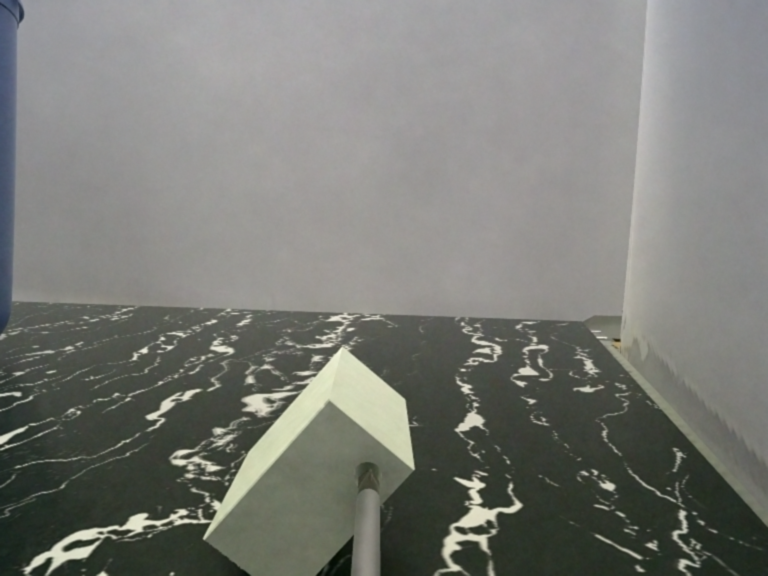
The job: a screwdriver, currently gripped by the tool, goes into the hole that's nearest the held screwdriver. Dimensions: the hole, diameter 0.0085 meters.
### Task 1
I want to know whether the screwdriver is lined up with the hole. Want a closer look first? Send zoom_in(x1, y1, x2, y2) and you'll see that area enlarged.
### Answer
zoom_in(330, 430, 430, 530)
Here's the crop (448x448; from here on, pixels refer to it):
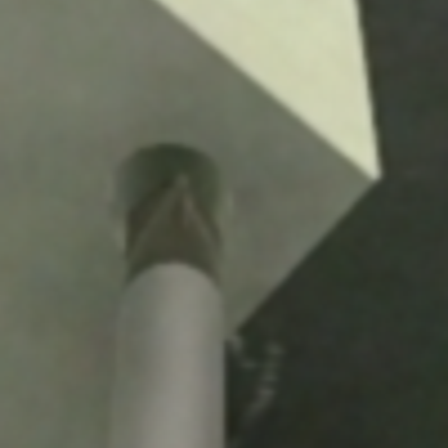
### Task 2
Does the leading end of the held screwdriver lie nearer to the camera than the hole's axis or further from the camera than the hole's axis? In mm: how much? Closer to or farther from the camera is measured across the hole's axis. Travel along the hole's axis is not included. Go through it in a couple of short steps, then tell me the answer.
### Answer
Leading end at x=176, y=184, hole at x=167, y=204
Gap along the axis ≈ 1.8 mm
Pushed straight in, it lands at x=176, y=171
Its miss has a component of 33.8 px nearer to the camera
Scale that way ≈ 14.49 px/mm
Offset = 33.8 / 14.49 = 2.3 mm
So: nearer, 2.3 mm
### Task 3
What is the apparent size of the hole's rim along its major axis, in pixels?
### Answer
130 px
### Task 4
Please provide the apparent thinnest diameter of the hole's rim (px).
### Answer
121 px
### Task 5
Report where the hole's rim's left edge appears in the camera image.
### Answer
x=102, y=202
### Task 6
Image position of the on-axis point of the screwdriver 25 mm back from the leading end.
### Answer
x=168, y=396
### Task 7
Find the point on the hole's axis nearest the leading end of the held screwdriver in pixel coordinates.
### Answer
x=166, y=218
